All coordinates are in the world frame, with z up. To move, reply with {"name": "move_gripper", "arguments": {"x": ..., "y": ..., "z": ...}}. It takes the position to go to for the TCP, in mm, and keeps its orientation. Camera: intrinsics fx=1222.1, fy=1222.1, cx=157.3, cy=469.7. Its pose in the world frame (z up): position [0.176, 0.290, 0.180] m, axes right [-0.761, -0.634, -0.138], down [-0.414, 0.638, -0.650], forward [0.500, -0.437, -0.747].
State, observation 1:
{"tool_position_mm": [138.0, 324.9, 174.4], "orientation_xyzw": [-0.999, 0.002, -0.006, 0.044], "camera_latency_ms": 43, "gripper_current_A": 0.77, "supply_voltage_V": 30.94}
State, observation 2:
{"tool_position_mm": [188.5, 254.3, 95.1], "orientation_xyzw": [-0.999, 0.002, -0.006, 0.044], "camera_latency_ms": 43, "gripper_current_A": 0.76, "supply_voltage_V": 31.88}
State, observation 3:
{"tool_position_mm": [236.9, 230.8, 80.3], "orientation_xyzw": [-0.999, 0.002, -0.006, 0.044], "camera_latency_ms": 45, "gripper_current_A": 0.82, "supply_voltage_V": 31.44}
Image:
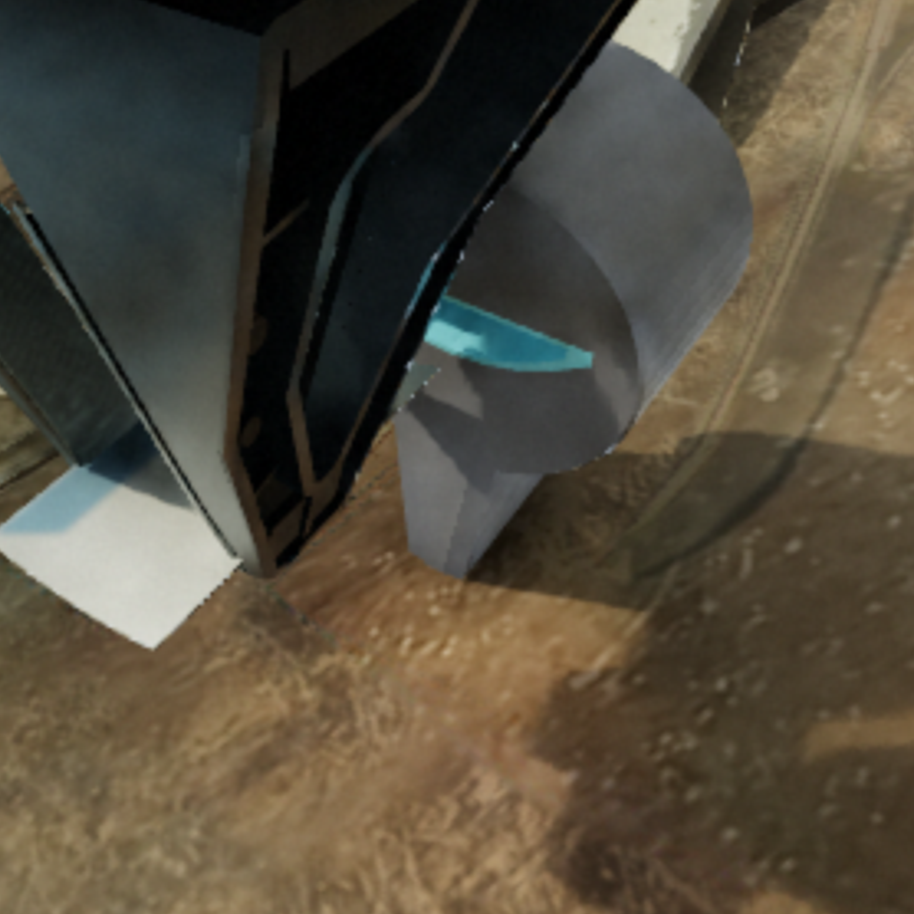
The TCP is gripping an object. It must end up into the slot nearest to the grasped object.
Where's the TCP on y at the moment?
230.8
